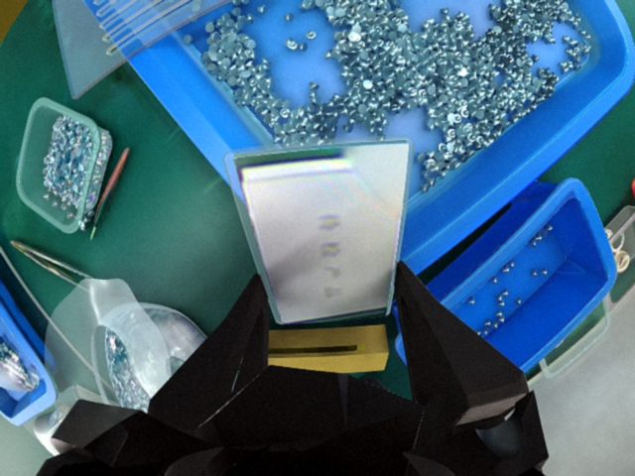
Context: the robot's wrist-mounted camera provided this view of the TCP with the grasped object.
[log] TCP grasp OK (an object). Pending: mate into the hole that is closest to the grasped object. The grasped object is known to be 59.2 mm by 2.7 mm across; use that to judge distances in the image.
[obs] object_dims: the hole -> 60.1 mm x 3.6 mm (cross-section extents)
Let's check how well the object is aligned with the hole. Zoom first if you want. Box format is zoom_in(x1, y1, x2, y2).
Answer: zoom_in(150, 20, 520, 390)
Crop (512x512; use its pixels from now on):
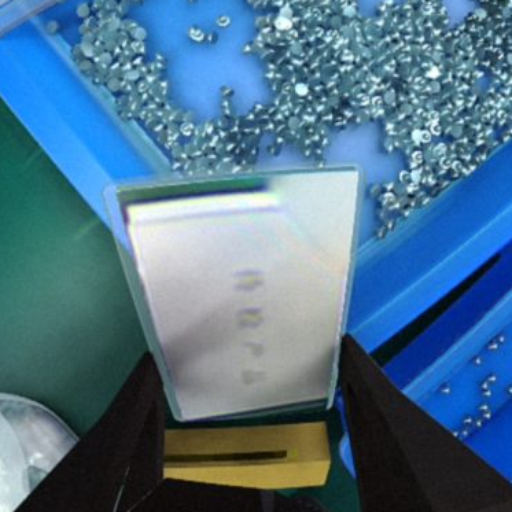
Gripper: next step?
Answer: Shift the object 17.7 mm to the left and 1.8 mm toward the viewer. Then push it straight in.
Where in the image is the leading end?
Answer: (253, 415)
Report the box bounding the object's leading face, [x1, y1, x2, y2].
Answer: [176, 405, 330, 423]
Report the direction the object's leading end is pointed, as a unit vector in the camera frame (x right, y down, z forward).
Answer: [0.08, 0.70, 0.71]
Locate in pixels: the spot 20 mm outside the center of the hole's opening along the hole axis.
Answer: (210, 437)
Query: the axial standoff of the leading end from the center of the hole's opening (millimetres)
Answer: 28.0 mm
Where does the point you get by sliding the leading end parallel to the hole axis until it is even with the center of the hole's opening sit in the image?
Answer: (256, 446)
